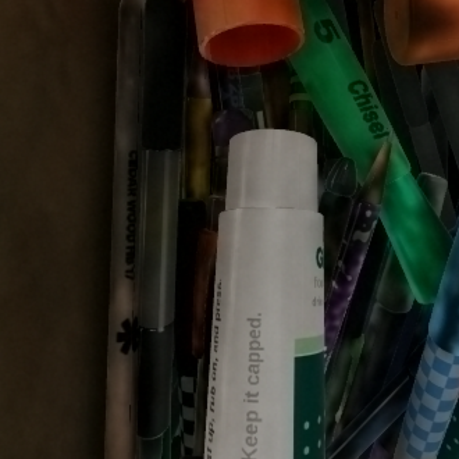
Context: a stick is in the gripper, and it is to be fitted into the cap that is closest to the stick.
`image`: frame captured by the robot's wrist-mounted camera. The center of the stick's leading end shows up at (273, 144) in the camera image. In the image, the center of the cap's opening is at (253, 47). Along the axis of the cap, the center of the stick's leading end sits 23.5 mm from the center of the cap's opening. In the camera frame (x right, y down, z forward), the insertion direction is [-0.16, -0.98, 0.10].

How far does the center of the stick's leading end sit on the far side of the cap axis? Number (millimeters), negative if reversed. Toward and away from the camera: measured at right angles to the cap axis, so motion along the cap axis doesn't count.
10.1
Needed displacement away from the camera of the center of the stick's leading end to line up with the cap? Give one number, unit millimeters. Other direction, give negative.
-10.1
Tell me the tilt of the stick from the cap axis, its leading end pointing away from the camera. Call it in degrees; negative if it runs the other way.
9
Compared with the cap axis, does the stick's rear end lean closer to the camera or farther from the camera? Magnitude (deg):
closer, 9 degrees
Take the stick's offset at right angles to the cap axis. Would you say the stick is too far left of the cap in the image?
No
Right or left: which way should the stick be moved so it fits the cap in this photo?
left
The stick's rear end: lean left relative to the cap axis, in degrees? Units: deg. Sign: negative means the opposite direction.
10
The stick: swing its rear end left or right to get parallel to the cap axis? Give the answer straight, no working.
right
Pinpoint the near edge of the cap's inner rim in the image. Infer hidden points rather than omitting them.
(249, 24)
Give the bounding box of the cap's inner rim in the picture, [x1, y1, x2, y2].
[204, 23, 299, 65]
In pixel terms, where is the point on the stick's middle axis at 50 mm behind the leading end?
(268, 346)
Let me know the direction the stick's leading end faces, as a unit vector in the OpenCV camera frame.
[0.01, -0.96, 0.27]
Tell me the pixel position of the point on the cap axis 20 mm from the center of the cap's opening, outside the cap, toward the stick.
(264, 124)
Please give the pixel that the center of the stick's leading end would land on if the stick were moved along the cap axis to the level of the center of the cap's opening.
(260, 61)
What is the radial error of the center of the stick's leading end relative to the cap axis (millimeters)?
10.2 mm
